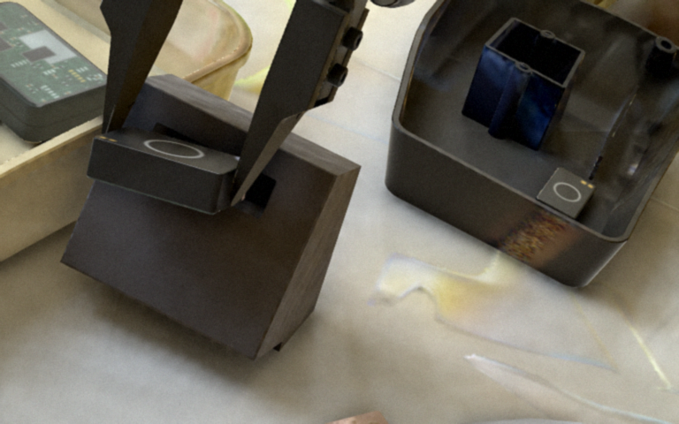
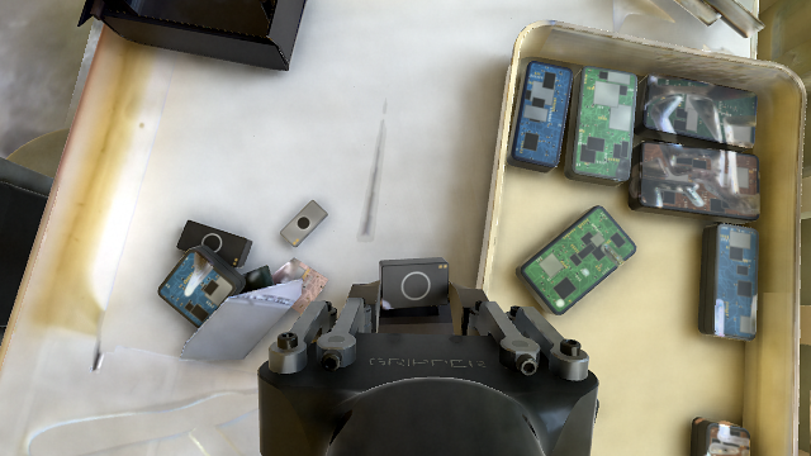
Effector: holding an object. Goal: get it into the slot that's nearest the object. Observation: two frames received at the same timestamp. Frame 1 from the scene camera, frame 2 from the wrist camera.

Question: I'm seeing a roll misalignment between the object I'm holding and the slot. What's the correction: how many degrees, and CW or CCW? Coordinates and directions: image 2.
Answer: 10° CW
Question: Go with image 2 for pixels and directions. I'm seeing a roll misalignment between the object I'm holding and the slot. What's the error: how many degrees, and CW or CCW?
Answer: 10° CCW
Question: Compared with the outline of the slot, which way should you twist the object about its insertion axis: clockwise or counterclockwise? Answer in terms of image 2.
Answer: Twist it clockwise.
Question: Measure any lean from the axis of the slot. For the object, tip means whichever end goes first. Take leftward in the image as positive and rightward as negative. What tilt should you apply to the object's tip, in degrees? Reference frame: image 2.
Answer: -2°
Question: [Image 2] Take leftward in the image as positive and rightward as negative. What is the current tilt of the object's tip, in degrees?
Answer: 2°
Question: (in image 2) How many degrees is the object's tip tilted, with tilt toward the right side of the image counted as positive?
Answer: -2°
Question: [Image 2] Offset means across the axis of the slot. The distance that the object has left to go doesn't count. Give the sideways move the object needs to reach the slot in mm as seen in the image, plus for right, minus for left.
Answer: -4.9 mm
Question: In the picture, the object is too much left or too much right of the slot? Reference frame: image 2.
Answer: Too much right
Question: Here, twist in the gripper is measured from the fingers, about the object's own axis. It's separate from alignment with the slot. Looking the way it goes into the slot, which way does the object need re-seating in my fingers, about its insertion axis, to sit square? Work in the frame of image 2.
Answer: Clockwise
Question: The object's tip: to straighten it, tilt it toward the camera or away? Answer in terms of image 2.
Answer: Away, by 4°.
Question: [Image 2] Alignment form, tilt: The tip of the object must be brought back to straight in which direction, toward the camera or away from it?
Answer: The tip must be brought back 4° away from the camera.
